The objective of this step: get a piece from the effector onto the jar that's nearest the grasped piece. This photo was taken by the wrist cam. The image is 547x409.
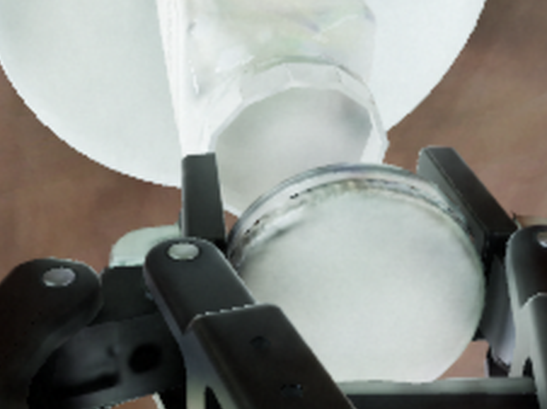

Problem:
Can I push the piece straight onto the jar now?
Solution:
No. Tilt the piece's tail end 16 deg away from the viewer, pivoting on its leading end. Shift the piece 1.7 mm to the left and 3.0 mm away from the viewer. Then slide it straight on.
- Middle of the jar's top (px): (295, 159)
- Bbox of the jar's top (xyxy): [203, 80, 386, 226]
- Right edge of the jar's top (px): (386, 128)
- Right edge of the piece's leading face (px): (472, 239)
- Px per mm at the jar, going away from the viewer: 3.7
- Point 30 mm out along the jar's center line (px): (328, 262)
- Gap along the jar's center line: 37.4 mm
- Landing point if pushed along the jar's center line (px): (299, 146)
